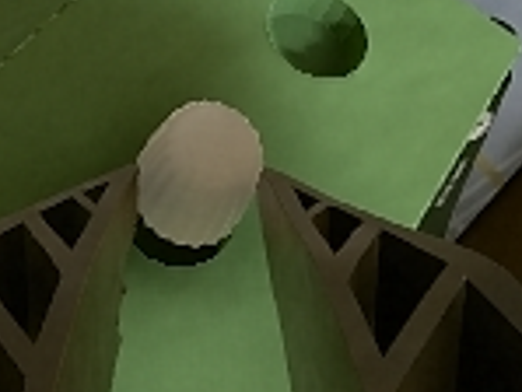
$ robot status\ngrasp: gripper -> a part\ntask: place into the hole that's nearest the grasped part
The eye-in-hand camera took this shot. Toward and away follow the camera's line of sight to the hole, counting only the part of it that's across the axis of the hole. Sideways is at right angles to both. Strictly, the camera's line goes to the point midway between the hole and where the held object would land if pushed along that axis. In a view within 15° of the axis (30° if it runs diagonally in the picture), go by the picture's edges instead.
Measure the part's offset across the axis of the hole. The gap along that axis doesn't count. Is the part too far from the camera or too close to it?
Too close to the camera, by 2 mm.
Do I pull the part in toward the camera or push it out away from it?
Push it out away from the camera, 2 mm.
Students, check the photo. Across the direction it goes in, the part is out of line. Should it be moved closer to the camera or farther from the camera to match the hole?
Farther
